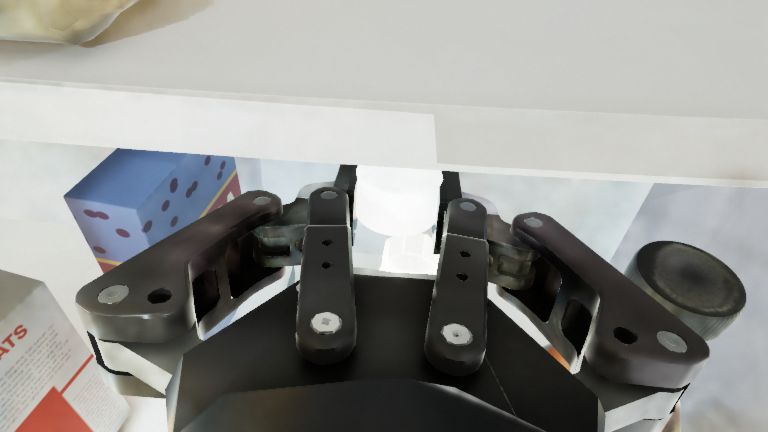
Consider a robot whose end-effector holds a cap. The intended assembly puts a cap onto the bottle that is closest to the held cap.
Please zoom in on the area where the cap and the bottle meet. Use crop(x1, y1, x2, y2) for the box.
crop(340, 130, 540, 330)
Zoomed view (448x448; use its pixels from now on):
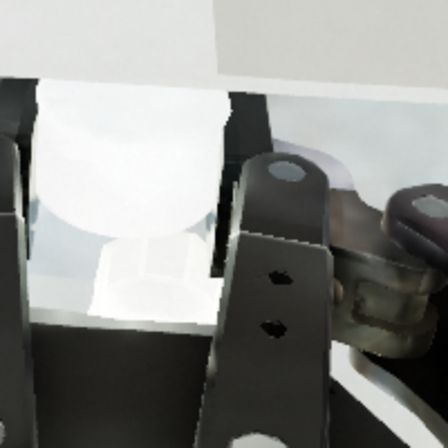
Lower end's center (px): (125, 180)
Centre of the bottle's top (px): (163, 273)
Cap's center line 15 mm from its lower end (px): (133, 101)
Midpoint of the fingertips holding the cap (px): (131, 100)
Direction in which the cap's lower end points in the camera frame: [-0.07, 0.81, 0.59]
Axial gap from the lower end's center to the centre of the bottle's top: 24 mm
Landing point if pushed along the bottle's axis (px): (114, 280)
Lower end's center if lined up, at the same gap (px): (177, 174)
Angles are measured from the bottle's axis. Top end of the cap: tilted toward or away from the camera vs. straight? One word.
away
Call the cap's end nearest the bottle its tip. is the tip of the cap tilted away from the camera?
no
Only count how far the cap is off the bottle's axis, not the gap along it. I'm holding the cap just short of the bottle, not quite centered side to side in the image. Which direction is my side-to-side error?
Leftward.
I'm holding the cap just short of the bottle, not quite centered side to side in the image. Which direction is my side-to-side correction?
Rightward.
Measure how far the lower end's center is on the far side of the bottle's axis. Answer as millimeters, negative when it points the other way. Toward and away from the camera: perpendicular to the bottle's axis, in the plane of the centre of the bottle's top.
-3
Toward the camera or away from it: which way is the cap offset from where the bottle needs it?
Toward
